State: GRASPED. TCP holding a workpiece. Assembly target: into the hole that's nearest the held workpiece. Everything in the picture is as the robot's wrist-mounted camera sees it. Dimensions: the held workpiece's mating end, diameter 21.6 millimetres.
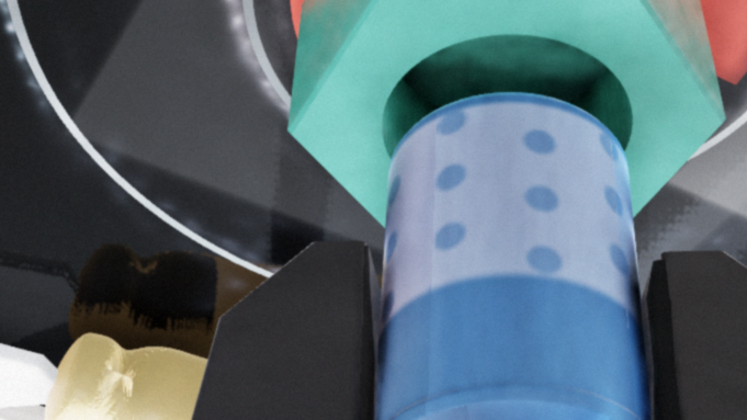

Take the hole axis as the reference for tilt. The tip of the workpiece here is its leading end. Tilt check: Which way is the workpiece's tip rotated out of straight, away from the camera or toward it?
The tip is rotated 3° toward the camera.
